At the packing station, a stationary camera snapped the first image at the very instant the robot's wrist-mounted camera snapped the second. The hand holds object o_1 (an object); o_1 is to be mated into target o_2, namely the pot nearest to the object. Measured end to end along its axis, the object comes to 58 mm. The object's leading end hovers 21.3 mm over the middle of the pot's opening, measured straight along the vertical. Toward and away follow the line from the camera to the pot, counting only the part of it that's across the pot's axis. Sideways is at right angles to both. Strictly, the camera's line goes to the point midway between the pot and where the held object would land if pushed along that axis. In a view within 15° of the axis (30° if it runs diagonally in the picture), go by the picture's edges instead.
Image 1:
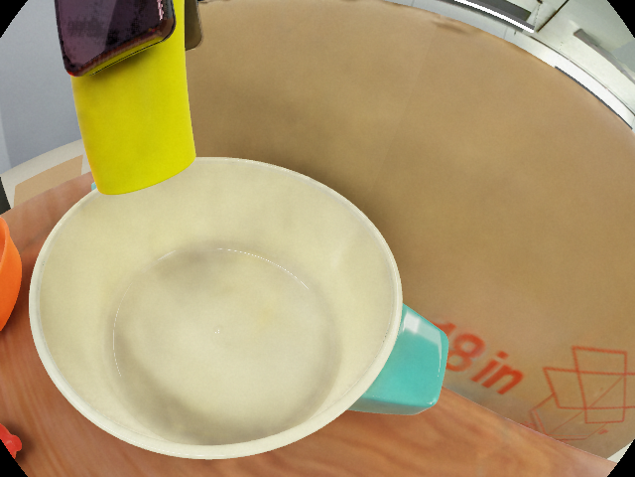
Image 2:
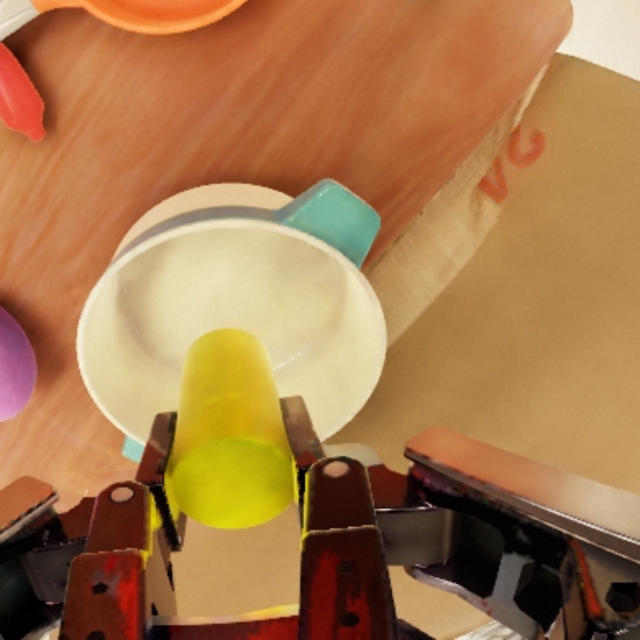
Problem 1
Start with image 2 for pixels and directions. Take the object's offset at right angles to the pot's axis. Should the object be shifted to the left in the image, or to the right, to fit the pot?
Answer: It should be shifted to the right.

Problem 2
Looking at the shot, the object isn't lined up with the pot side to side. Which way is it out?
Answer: Left

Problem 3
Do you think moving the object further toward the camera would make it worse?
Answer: Yes

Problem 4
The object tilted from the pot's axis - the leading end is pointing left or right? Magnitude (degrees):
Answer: left, 1°

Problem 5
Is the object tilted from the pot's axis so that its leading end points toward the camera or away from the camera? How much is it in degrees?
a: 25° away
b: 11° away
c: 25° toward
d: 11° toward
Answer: b

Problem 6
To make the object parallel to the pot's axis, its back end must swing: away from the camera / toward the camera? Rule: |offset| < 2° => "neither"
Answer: away

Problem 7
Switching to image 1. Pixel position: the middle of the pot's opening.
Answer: (210, 232)

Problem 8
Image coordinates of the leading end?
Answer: (145, 168)

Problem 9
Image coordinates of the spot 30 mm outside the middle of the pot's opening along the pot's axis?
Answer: (211, 139)

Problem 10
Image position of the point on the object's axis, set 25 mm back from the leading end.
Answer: (128, 78)

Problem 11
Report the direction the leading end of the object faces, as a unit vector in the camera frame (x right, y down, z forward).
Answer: [-0.04, 0.79, 0.62]

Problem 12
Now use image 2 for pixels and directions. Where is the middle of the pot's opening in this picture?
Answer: (232, 369)

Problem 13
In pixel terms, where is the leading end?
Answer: (227, 367)

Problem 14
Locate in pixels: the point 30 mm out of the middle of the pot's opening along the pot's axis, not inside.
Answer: (234, 424)

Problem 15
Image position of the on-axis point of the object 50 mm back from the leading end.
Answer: (232, 465)

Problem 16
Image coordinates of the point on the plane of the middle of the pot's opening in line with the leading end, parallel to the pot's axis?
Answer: (226, 331)

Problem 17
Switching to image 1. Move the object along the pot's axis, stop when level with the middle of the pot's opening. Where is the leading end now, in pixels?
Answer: (154, 231)

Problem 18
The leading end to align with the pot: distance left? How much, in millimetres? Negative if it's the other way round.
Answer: -17.9

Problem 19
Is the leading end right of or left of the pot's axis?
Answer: left
